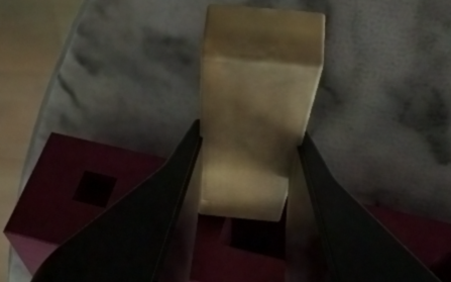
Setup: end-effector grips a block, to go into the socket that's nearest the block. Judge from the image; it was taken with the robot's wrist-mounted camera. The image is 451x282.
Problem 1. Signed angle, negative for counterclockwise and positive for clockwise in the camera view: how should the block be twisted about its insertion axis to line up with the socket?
10°
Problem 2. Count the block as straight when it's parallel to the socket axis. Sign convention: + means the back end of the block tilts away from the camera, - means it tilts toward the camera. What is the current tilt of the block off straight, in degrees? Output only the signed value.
-3
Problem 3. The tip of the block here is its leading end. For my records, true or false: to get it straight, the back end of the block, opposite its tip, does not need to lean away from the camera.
False
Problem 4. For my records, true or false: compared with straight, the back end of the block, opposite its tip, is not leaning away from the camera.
True
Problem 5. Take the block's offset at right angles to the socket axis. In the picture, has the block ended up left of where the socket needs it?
Yes
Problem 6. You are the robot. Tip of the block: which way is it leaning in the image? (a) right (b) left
b
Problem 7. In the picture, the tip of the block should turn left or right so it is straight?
right
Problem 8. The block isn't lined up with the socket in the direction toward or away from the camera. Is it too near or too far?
Too far
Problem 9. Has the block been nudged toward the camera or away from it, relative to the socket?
Away from it
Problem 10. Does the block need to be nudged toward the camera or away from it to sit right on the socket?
Toward it
